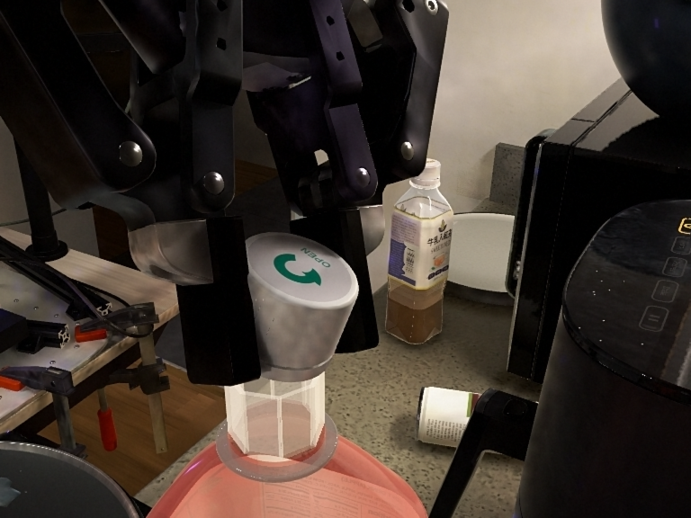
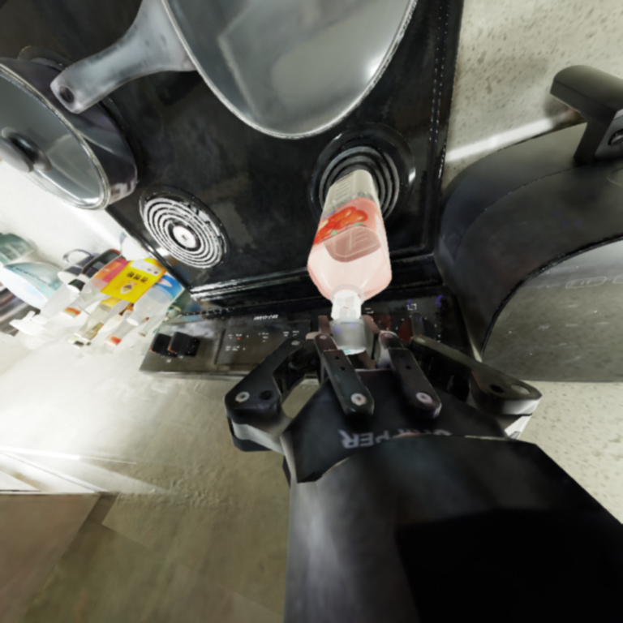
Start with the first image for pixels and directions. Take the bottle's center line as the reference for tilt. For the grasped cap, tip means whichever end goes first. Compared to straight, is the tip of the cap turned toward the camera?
No

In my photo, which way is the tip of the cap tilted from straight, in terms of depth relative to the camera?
Away from the camera

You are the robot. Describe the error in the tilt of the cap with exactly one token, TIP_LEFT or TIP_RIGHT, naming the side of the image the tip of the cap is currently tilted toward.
TIP_LEFT

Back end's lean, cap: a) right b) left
a
